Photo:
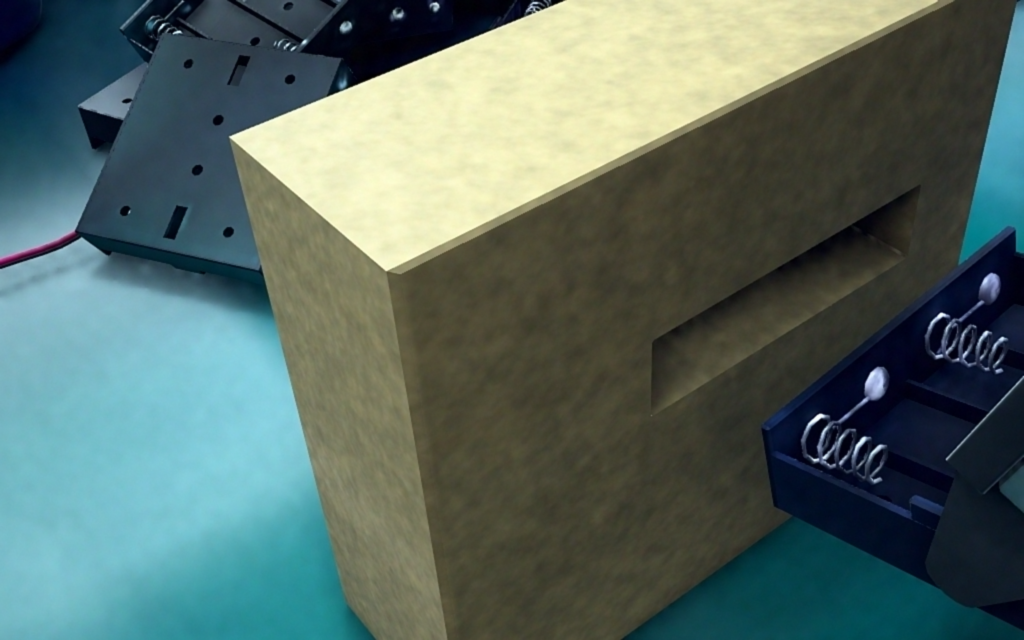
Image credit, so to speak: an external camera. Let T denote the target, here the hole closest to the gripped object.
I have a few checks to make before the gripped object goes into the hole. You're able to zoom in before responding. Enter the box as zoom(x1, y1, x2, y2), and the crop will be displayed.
zoom(454, 40, 1024, 610)
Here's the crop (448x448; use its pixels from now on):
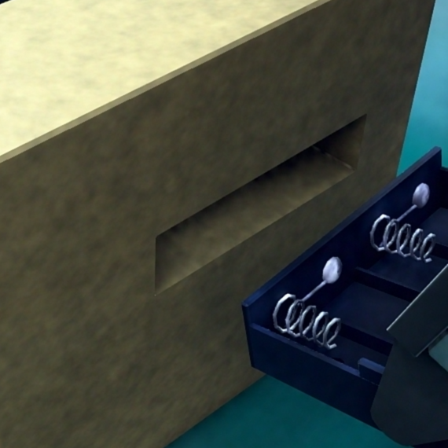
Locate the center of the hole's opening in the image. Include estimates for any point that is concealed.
[265, 200]
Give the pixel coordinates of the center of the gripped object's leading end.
[344, 249]
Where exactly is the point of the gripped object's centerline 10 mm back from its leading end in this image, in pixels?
[389, 264]
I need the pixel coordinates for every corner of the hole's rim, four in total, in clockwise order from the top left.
[155, 236], [367, 112], [356, 170], [154, 296]
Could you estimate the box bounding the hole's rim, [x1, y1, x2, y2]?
[154, 112, 367, 296]
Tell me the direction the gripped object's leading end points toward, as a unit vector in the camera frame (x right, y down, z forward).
[-0.62, -0.28, 0.73]
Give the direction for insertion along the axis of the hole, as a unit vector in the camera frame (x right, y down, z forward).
[-0.60, -0.48, 0.63]
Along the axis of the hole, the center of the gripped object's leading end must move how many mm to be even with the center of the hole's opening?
21.1 mm
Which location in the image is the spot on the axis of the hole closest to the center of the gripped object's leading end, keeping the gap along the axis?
[344, 250]
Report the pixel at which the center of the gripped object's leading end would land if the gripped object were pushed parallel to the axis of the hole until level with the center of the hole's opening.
[265, 199]
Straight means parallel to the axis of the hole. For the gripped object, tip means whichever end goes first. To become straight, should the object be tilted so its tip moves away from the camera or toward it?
It should be tilted so its tip moves toward the camera.
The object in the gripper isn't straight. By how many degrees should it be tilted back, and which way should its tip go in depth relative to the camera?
7°, tip toward the camera
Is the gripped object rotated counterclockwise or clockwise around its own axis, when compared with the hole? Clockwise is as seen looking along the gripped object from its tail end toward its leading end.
Counterclockwise
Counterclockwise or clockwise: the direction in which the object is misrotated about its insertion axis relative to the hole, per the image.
counterclockwise
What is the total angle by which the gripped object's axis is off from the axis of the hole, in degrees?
13°
